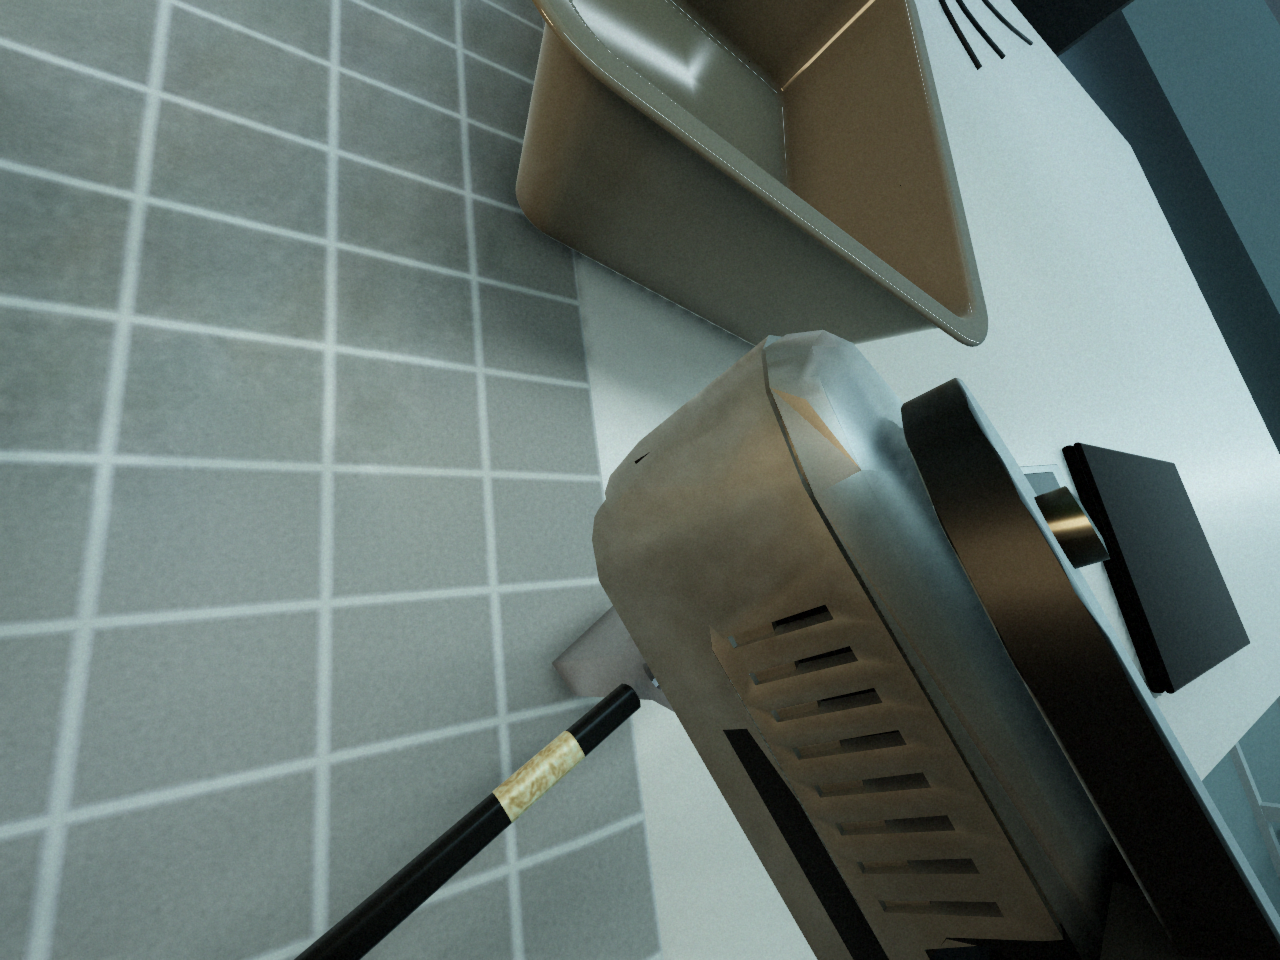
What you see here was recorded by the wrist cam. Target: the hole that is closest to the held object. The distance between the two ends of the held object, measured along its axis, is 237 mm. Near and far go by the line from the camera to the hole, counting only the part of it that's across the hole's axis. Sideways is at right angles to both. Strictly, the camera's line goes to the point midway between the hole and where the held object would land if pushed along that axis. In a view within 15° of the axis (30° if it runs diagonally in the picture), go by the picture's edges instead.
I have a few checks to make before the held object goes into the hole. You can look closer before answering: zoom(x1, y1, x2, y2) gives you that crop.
zoom(550, 590, 730, 770)
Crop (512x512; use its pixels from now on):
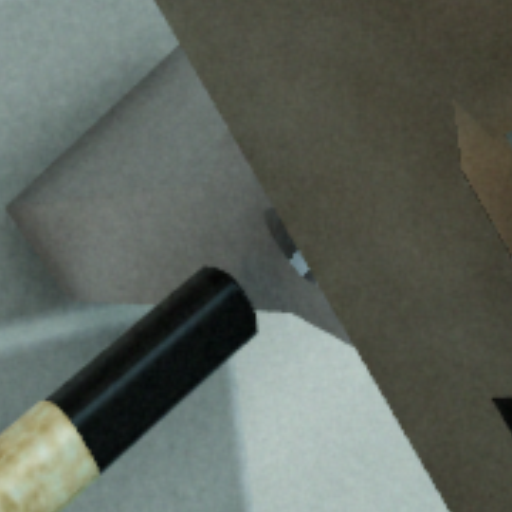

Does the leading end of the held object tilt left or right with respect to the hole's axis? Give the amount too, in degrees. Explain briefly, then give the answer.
Leading end at [234, 295]
10 mm back along its center line: [150, 368]
If it were straight, that would be at [162, 376]
The difference has a component of 14.4 px left
At about 11.74 px/mm, that's 14.4 / 11.74 = 1.2 mm
Its back end leans asin(1.2 / 10) = 7° that way, so its leading end points right
Answer: 7 degrees right

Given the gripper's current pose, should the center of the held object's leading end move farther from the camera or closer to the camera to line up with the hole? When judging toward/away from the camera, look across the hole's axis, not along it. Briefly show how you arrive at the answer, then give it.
Leading end at [234, 295], hole at [311, 249]
Gap along the axis ≈ 4.3 mm
Pushed straight in, it lands at [263, 262]
Its miss has a component of 43.2 px farther from the camera
Scale that way ≈ 4.83 px/mm
Offset = 43.2 / 4.83 = 8.9 mm
Answer: closer

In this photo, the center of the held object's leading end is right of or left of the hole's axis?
left

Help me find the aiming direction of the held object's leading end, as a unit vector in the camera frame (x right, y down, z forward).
[0.73, -0.44, 0.51]

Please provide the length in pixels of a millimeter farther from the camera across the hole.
5.1

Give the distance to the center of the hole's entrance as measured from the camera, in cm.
14.5 cm

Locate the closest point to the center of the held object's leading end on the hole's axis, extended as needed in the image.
[281, 283]
